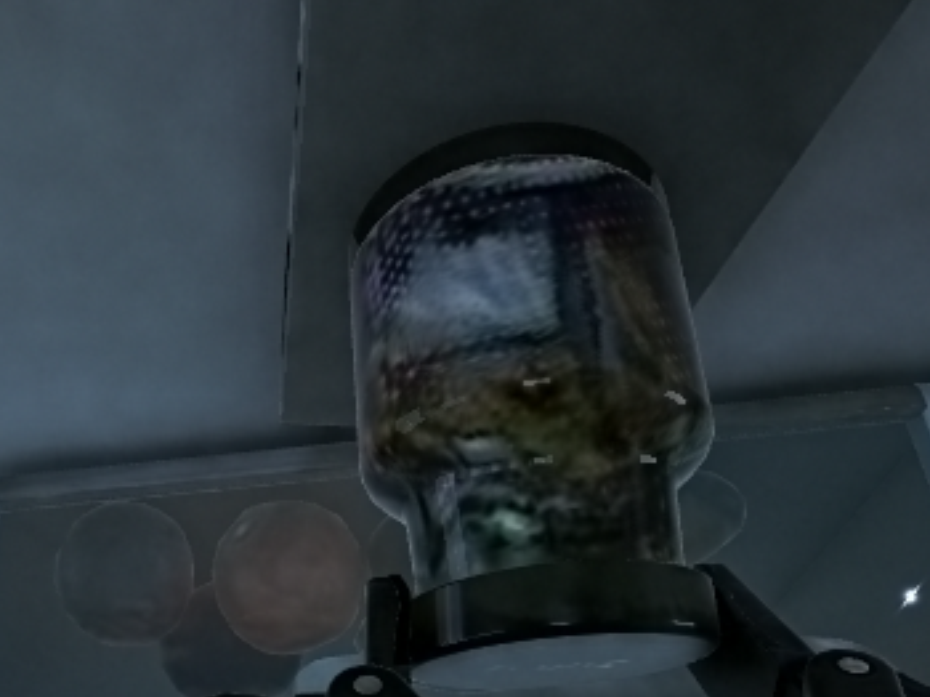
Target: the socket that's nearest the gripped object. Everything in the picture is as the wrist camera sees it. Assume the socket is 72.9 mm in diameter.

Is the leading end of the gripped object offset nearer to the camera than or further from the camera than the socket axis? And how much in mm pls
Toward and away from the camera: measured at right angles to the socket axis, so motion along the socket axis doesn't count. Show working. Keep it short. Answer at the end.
Leading end at (505, 264), socket at (504, 261)
Gap along the axis ≈ 5.8 mm
Pushed straight in, it lands at (503, 244)
Its miss has a component of 16.6 px nearer to the camera
Scale that way ≈ 3.16 px/mm
Offset = 16.6 / 3.16 = 5.3 mm
So: 5.3 mm nearer

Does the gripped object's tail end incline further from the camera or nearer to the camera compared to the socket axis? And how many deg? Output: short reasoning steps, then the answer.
If it were straight, the gripped object would be seen about 47° from end-on
It's seen about 54° from end-on
Its tail end leans 54 - 47 = 7° further from the camera, so its leading end points nearer to the camera
So: 7° further
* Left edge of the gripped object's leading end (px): (359, 292)
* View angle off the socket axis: 47°
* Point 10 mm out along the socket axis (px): (508, 294)
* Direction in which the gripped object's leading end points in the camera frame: [-0.05, -0.95, 0.32]
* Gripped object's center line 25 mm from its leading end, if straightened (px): (517, 354)
